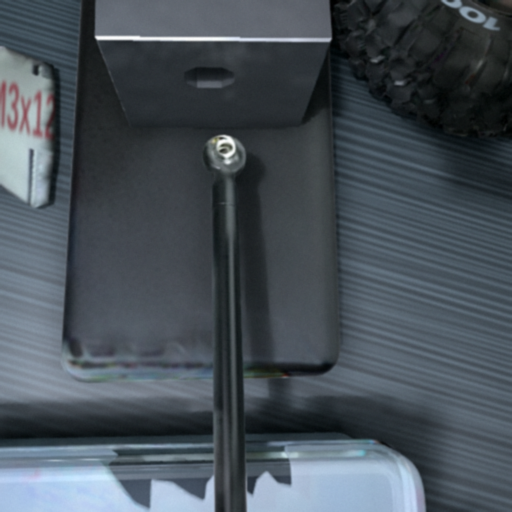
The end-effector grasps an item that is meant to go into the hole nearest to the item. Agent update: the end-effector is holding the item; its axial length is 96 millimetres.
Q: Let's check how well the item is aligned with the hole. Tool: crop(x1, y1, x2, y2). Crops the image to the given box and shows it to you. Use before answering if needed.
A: crop(80, 0, 390, 310)
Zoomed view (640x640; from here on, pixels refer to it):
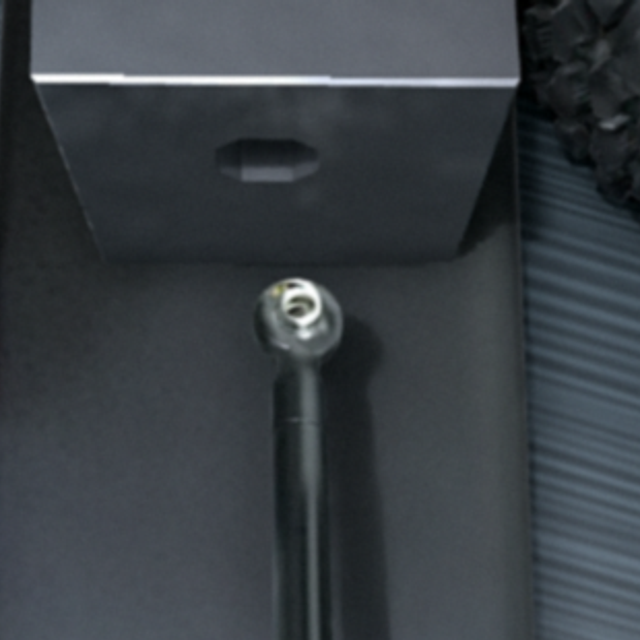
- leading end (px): (296, 286)
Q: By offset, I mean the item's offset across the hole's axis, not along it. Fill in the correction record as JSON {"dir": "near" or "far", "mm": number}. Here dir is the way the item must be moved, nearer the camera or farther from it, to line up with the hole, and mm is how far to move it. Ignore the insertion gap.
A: {"dir": "near", "mm": 5}
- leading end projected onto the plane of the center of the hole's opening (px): (293, 183)
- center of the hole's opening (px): (266, 160)
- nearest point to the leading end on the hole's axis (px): (269, 267)
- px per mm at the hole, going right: 9.4
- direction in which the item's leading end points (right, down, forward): [-0.04, -0.93, 0.36]
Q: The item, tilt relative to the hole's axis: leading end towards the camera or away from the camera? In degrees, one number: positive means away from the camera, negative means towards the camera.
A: 11
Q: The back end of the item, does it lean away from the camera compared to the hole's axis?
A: no
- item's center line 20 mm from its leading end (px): (300, 451)
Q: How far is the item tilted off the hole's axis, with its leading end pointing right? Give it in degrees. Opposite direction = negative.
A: 0
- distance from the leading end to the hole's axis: 6 mm
